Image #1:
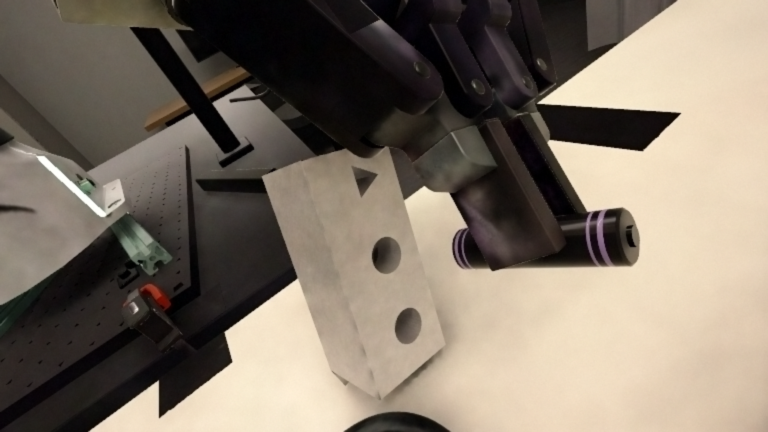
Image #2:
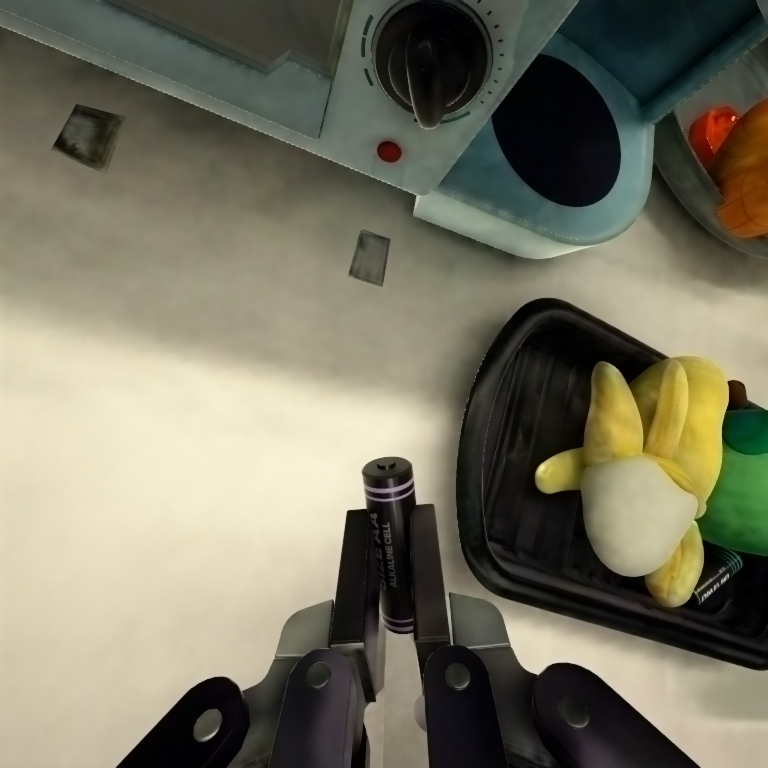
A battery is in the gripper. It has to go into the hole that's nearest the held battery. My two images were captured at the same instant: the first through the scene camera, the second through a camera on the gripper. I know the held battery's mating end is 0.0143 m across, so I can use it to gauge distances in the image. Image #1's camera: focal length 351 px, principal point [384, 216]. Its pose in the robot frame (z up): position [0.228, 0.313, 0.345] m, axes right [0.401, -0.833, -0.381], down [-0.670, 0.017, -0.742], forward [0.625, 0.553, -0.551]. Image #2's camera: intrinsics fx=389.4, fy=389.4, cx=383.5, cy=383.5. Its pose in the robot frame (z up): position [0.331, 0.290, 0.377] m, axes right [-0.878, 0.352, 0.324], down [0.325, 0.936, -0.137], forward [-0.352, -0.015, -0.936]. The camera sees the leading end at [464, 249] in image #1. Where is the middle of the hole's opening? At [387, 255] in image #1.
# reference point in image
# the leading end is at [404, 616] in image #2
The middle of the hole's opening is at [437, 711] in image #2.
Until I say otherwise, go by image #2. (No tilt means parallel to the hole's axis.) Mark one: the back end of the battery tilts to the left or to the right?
left
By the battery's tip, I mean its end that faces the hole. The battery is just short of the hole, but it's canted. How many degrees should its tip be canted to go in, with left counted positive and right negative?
+3°
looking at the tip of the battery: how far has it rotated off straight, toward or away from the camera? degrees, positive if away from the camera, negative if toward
+5°
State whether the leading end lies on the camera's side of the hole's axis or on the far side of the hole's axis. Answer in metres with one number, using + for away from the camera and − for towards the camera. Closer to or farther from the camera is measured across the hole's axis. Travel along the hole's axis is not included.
-0.0005
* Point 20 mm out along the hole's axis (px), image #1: [421, 257]
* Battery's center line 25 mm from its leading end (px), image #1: [533, 243]
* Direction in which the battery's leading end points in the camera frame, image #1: [-0.62, 0.13, 0.77]
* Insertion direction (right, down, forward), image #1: [-0.61, 0.04, 0.79]
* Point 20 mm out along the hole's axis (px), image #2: [434, 654]
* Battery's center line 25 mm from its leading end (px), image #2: [395, 543]
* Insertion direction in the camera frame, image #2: [0.06, 0.99, 0.13]
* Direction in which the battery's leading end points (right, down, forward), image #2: [0.12, 0.97, 0.21]
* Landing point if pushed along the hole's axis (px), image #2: [410, 713]
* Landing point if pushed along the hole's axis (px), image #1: [401, 246]
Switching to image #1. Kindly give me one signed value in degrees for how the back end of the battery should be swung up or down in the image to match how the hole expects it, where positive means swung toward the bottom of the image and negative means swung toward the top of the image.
+5°
